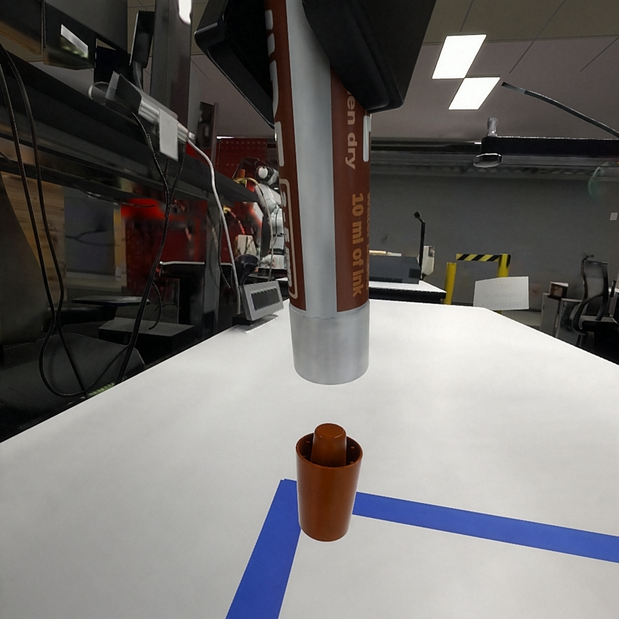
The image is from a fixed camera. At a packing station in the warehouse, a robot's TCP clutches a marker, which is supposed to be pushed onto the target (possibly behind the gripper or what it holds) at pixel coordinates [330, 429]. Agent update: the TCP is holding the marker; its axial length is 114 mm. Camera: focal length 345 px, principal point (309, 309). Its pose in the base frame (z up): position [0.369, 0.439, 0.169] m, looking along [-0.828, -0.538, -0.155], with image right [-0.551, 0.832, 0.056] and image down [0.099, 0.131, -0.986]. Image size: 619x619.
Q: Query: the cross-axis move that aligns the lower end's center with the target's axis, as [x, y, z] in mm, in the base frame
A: [-8.8, -3.7, 0.0]
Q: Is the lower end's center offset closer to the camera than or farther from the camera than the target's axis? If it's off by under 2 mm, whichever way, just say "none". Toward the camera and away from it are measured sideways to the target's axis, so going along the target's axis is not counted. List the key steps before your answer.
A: Lower end at (331, 363), target at (330, 429)
Gap along the axis ≈ 21.9 mm
Pushed straight on, it lands at (325, 447)
Its miss has a component of 18.6 px closer to the camera
Scale that way ≈ 1.97 px/mm
Offset = 18.6 / 1.97 = 9.4 mm
=> Closer
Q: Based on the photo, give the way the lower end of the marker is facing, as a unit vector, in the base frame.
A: [-0.27, -0.05, -0.96]
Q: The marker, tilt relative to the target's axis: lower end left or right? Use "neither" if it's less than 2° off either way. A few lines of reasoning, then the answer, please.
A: Lower end at (331, 363)
50 mm back along its center line: (322, 129)
If it were straight, that would be at (346, 142)
The difference has a component of 21.9 px left
At about 5.01 px/mm, that's 21.9 / 5.01 = 4.4 mm
Its upper end leans asin(4.4 / 50) = 5° that way, so its lower end points right
=> Right
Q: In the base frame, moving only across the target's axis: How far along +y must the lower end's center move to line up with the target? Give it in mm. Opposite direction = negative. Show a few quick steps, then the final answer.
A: Move right ≈ 1.0 mm, along [-0.48, 0.88, 0.00]
Move farther from the camera ≈ 9.5 mm, along [-0.88, -0.48, 0.00]
y: 1.0 × 0.88 + 9.5 × -0.48 = -3.7 mm
=> -3.7
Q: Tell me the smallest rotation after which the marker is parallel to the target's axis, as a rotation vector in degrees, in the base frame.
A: [3, -16, 0]
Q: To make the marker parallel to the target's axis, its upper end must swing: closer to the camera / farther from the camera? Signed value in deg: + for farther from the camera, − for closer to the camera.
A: +15
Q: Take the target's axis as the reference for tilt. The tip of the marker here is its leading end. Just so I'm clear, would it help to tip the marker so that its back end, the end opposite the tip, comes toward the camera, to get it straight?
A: No
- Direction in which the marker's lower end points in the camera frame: [0.06, 0.92, 0.40]
